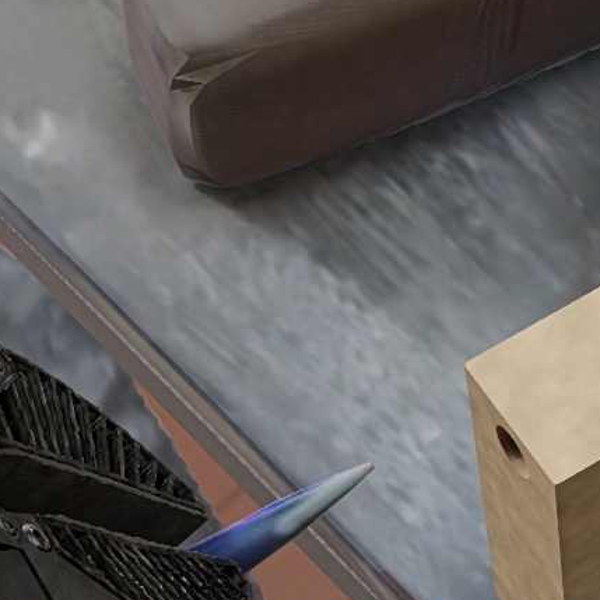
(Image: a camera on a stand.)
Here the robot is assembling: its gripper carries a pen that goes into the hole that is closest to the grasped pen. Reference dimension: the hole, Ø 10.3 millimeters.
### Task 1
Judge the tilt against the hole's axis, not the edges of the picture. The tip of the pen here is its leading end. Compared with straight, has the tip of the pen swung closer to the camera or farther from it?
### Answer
closer

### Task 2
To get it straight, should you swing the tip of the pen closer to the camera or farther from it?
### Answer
farther

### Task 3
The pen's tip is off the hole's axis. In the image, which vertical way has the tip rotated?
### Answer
Up

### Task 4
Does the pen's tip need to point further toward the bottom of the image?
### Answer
Yes

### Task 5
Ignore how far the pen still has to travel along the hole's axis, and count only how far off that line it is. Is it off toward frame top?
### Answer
Yes

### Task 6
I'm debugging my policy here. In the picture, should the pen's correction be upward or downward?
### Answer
Downward

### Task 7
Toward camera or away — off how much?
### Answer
2.2 mm away from the camera.

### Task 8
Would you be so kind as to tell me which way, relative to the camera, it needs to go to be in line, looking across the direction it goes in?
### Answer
Toward the camera
